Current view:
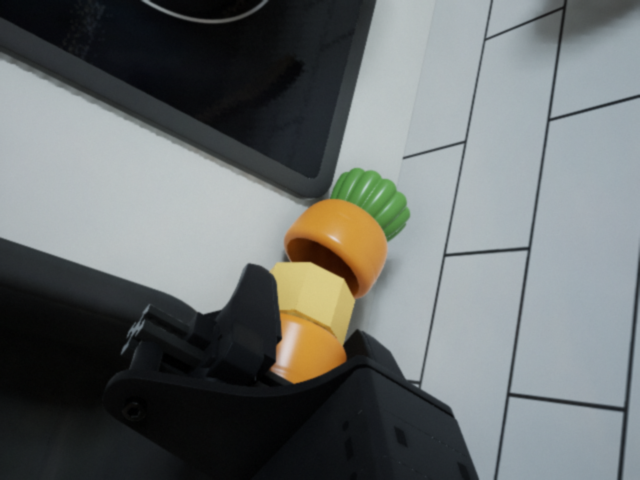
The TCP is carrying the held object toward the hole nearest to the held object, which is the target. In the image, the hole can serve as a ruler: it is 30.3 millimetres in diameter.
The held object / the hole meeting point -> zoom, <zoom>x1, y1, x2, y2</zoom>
<zoom>210, 170, 460, 420</zoom>
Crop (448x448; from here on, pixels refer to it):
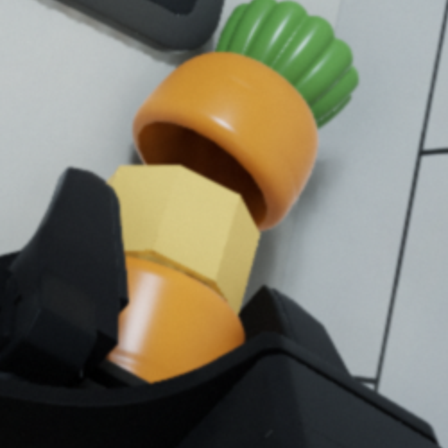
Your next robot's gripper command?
Swing the held object's back end 16° to the left and 9° away from the viewer, pivoting on its leading end. Shift the held object 0.7 mm to the left and 10.1 mm away from the viewer. Then guide it straight in.
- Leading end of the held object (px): x=177, y=213
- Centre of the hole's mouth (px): x=201, y=176
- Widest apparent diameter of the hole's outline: 153 px
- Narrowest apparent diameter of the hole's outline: 67 px
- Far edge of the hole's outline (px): x=182, y=201
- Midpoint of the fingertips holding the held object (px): x=154, y=298
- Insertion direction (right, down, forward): [0.54, -0.70, 0.47]
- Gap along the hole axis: 14.0 mm
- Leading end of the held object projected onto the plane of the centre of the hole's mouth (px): x=218, y=159
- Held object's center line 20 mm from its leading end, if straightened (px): x=115, y=295
